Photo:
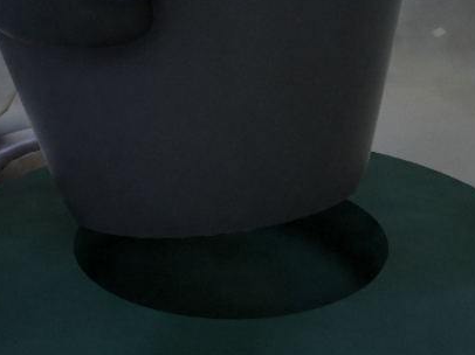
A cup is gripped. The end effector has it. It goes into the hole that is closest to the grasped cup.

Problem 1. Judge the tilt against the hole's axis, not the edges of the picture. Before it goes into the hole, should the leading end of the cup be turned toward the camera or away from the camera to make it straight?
away
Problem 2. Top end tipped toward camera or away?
away
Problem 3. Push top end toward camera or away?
toward
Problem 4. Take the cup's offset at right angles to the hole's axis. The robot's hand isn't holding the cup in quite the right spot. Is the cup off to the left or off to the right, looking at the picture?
It's off to the left.
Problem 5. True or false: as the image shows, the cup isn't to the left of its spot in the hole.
False
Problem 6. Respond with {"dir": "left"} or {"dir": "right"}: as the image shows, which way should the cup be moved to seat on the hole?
{"dir": "right"}
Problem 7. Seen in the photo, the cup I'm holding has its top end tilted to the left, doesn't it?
Yes
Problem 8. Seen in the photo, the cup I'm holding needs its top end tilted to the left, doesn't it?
No
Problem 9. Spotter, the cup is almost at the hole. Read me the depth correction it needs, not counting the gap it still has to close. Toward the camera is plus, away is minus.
+1.9 mm
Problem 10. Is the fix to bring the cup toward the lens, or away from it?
Toward the lens, 1.9 mm.
